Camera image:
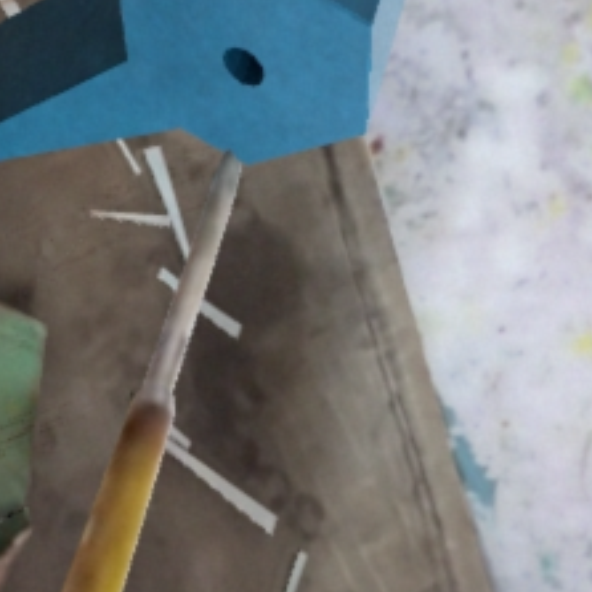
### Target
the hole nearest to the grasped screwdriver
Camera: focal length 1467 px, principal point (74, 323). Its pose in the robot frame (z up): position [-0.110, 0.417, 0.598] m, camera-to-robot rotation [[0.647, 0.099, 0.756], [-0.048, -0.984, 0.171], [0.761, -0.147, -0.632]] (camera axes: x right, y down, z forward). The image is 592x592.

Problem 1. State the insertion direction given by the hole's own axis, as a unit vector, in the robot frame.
[0.54, 0.84, 0.00]
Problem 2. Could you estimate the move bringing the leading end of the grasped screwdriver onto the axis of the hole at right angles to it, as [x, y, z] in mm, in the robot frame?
[-3.9, 2.5, 0.3]
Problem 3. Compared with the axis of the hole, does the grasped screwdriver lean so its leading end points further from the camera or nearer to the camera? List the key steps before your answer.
If it were straight, the grasped screwdriver would be seen about 48° from end-on
It's seen about 39° from end-on
Its tail end leans 48 - 39 = 9° nearer to the camera, so its leading end points further from the camera
Final answer: Further
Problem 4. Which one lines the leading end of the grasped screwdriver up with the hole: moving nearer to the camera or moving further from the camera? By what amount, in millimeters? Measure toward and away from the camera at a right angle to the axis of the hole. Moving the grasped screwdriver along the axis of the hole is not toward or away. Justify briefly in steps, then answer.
Leading end at (234, 157), hole at (243, 66)
Gap along the axis ≈ 14.0 mm
Pushed straight in, it lands at (258, 90)
Its miss has a component of 17.3 px further from the camera
Scale that way ≈ 4.91 px/mm
Offset = 17.3 / 4.91 = 3.5 mm
Final answer: 3.5 mm nearer
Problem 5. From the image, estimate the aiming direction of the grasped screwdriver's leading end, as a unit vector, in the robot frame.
[0.62, 0.77, -0.12]
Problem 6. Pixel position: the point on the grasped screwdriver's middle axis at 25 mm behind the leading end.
(196, 273)
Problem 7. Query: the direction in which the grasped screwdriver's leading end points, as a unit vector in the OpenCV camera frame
[0.27, -0.68, 0.68]
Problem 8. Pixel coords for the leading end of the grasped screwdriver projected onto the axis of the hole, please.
(219, 134)
